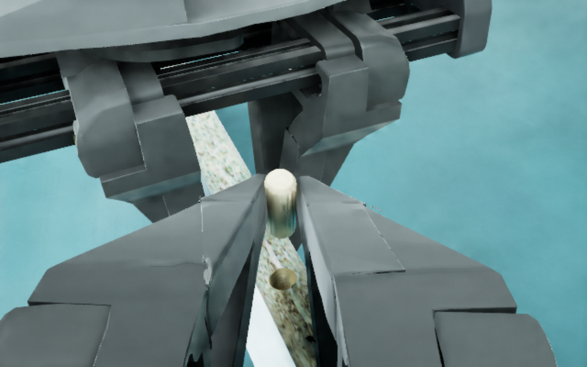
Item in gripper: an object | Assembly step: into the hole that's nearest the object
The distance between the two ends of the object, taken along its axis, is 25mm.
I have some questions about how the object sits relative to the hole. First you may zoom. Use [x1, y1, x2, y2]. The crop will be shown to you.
[160, 100, 380, 320]
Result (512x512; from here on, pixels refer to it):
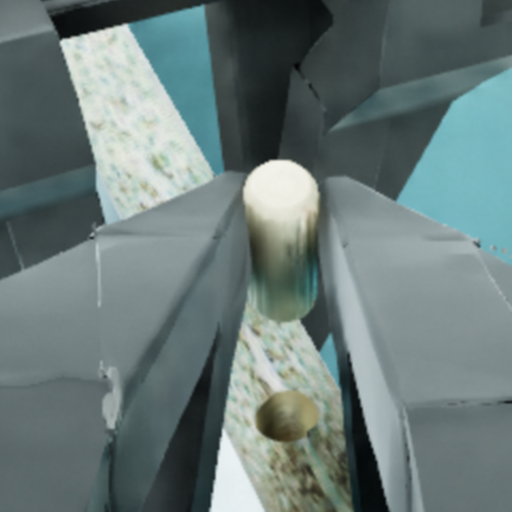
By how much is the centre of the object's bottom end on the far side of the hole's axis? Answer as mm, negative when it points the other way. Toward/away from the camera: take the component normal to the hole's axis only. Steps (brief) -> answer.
Leading end at (282, 301), hole at (287, 415)
Gap along the axis ≈ 15.3 mm
Pushed straight in, it lands at (286, 389)
Its miss has a component of 26.1 px to the far side
Scale that way ≈ 6.07 px/mm
Offset = 26.1 / 6.07 = 4.3 mm
So: 4.3
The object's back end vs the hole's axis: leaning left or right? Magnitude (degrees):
Right, 1 degree
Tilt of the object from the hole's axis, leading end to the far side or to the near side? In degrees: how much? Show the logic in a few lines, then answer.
Leading end at (282, 301)
20 mm back along its center line: (281, 206)
If it were straight, that would be at (276, 170)
The difference has a component of 31.5 px to the near side
At about 5.92 px/mm, that's 31.5 / 5.92 = 5.3 mm
Its back end leans asin(5.3 / 20) = 15° that way, so its leading end points to the far side
So: Far side, 15 degrees
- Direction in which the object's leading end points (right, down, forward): [-0.01, 0.57, 0.82]
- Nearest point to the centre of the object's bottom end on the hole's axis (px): (282, 327)
